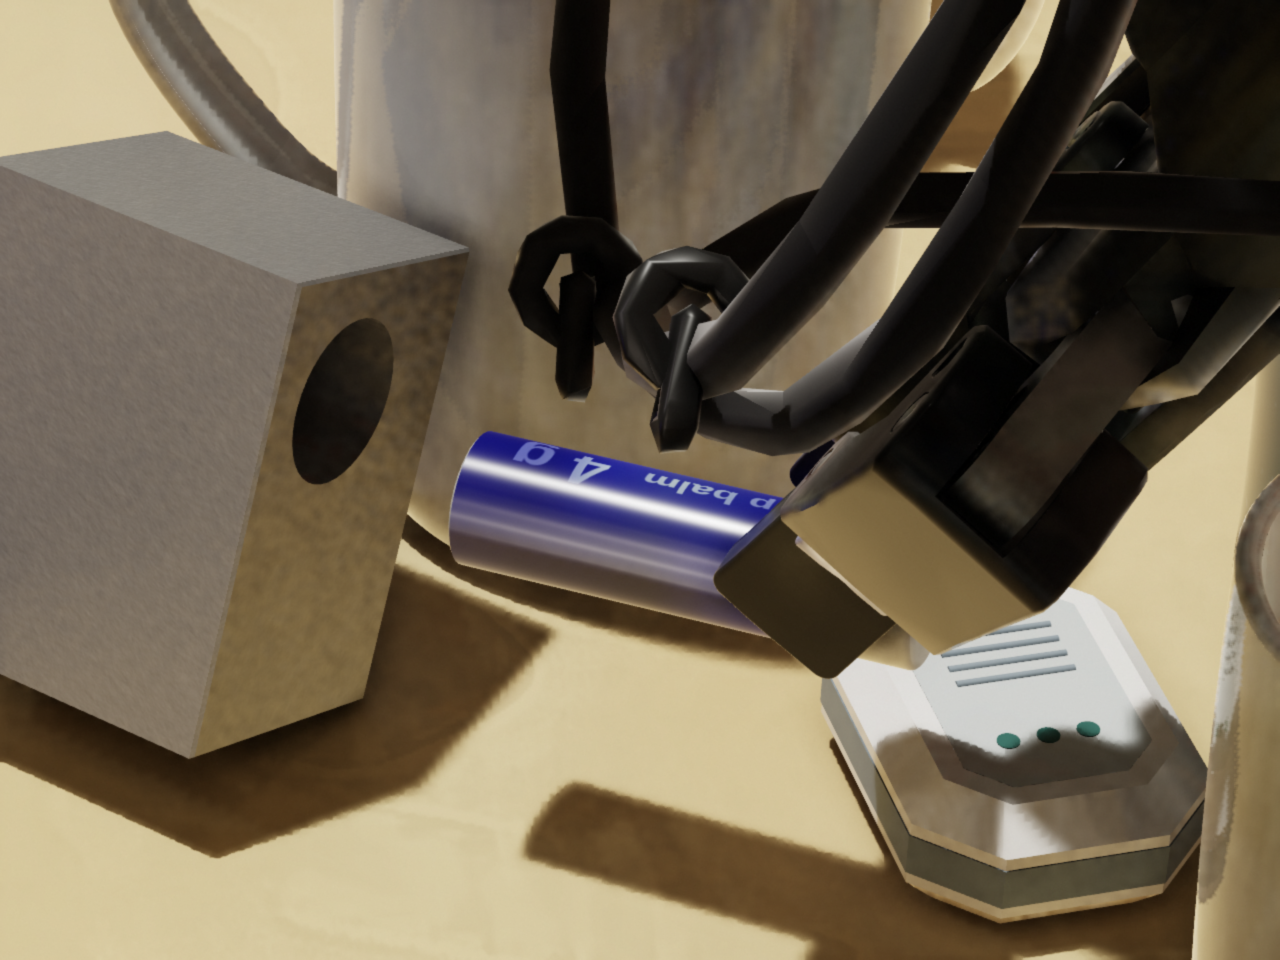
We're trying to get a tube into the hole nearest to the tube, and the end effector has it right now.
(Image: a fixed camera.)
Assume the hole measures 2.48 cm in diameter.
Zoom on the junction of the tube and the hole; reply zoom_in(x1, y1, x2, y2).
zoom_in(120, 70, 850, 800)
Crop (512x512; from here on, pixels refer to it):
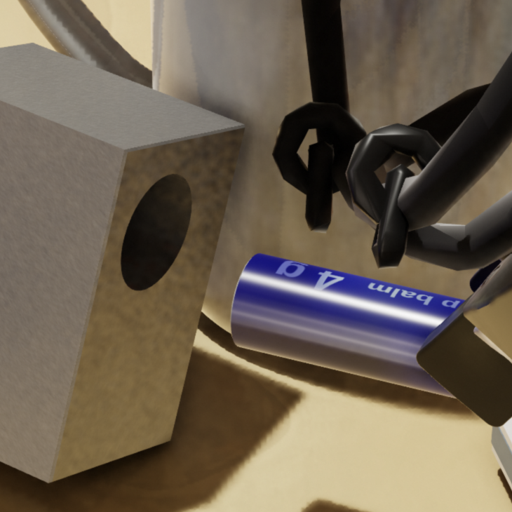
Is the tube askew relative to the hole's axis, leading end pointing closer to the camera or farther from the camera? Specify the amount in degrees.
7° closer
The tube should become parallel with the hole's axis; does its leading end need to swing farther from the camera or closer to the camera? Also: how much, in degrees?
7° farther
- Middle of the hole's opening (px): [156, 232]
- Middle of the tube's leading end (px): [247, 299]
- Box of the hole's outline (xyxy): [120, 173, 191, 290]
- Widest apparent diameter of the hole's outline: 124 px
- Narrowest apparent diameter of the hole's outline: 58 px
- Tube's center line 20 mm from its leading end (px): [341, 321]
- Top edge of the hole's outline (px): [180, 175]
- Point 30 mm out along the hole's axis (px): [281, 283]
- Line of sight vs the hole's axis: 62°
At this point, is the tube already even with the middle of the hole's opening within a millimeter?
No
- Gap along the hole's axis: 24.7 mm
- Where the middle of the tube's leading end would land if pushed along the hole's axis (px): [145, 257]
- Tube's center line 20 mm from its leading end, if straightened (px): [332, 334]
